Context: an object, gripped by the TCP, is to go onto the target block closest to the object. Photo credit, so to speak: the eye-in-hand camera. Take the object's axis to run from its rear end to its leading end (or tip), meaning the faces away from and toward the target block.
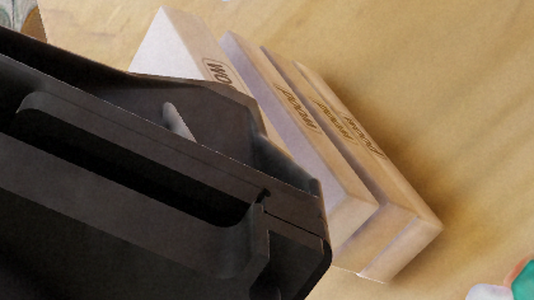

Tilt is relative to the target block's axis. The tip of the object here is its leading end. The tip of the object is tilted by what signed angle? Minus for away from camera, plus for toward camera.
+6°
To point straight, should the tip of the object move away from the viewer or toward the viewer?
away
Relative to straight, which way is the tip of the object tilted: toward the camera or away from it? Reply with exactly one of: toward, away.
toward
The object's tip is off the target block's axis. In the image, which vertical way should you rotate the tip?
Down
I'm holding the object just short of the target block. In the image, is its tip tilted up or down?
Up
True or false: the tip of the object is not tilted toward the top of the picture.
False
